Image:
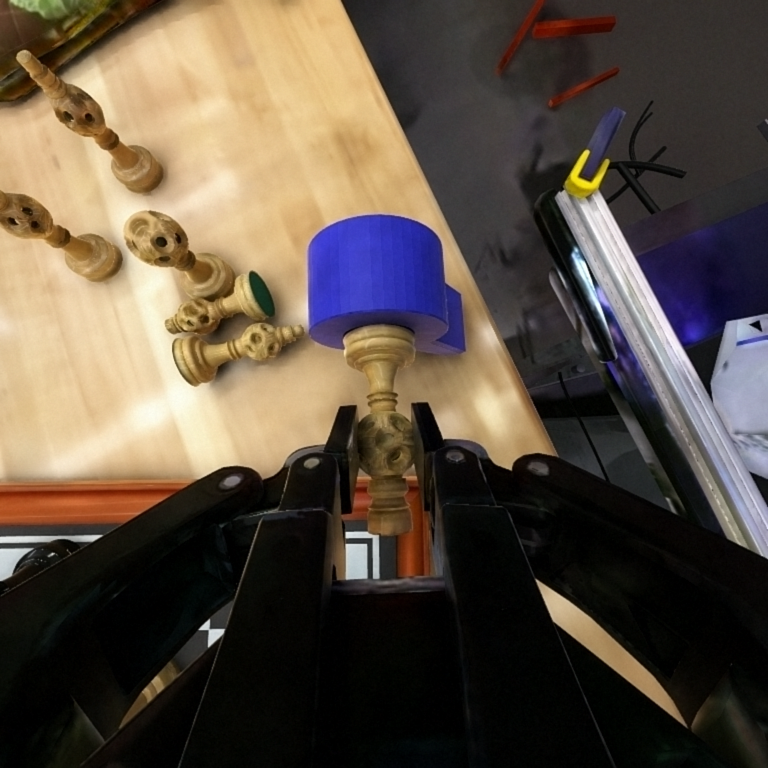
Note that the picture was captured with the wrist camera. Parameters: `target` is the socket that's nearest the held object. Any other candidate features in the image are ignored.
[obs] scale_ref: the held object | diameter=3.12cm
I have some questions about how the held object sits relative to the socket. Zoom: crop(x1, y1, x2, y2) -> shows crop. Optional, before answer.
crop(190, 230, 550, 590)
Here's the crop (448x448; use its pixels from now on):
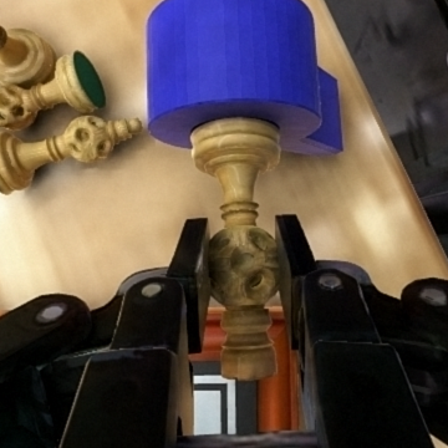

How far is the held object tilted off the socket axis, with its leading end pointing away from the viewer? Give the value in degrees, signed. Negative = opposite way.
9

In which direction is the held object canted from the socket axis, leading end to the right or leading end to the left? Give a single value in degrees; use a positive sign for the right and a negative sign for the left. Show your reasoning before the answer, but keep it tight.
Leading end at [235, 138]
50 mm back along its center line: [243, 286]
If it were straight, that would be at [242, 285]
The difference has a component of 0.5 px to the right
At about 3.11 px/mm, that's 0.5 / 3.11 = 0.2 mm
Its rear end leans asin(0.2 / 50) = 0° that way
Final answer: 0

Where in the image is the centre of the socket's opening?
[235, 131]

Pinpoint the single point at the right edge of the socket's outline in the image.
[279, 129]

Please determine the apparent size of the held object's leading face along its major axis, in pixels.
90

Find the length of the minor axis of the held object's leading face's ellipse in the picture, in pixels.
37

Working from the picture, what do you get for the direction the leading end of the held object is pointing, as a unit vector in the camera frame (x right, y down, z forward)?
[-0.05, -0.96, 0.28]

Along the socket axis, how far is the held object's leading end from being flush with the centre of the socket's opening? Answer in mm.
3.7 mm

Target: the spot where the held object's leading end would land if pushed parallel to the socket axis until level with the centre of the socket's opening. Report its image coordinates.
[235, 128]
